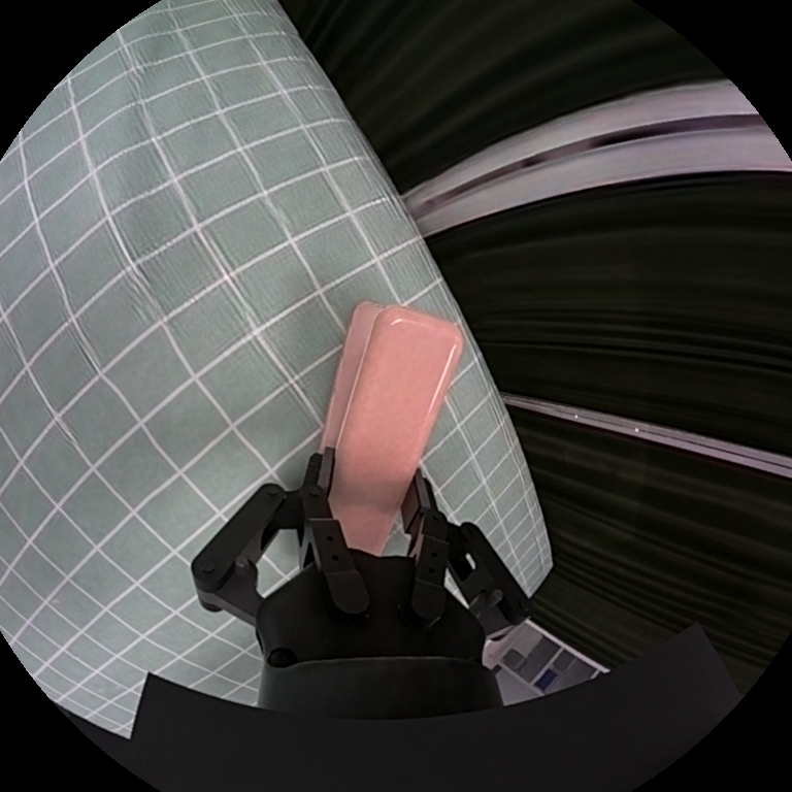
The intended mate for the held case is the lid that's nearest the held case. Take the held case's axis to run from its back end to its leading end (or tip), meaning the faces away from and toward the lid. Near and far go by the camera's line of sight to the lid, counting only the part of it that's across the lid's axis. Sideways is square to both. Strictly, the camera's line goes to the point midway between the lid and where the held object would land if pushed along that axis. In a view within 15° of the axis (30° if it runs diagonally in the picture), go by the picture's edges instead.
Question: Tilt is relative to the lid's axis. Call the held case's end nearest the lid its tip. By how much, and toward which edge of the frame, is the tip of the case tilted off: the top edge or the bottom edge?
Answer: 23° toward the top edge
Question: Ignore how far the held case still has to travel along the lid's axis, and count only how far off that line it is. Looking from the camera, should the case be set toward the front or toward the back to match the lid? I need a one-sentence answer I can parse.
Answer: It should be set toward the back.
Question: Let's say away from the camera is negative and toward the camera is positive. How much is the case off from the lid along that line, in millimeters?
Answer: +3.3 mm
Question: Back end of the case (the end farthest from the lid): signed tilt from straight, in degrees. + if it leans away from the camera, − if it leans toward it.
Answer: -14°
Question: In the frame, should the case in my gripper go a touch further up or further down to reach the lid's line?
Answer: up
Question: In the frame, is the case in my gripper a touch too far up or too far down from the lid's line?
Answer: down
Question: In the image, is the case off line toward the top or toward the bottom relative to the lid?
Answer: Toward the bottom
